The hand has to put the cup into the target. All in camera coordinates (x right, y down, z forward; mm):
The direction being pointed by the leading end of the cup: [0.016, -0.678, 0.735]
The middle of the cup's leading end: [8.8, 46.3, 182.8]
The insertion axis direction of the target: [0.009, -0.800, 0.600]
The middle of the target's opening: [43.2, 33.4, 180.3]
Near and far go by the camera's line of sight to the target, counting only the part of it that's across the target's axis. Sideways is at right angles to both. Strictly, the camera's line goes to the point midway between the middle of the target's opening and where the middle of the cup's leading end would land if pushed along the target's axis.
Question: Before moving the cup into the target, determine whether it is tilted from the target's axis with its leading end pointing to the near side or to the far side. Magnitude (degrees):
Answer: far side, 10°
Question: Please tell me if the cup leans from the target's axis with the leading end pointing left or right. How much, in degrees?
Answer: left, 1°
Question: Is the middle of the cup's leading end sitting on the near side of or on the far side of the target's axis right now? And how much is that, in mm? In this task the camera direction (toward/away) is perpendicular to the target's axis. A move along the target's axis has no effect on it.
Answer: far side, 4.5 mm
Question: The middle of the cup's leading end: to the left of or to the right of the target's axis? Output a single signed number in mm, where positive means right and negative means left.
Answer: -35.3
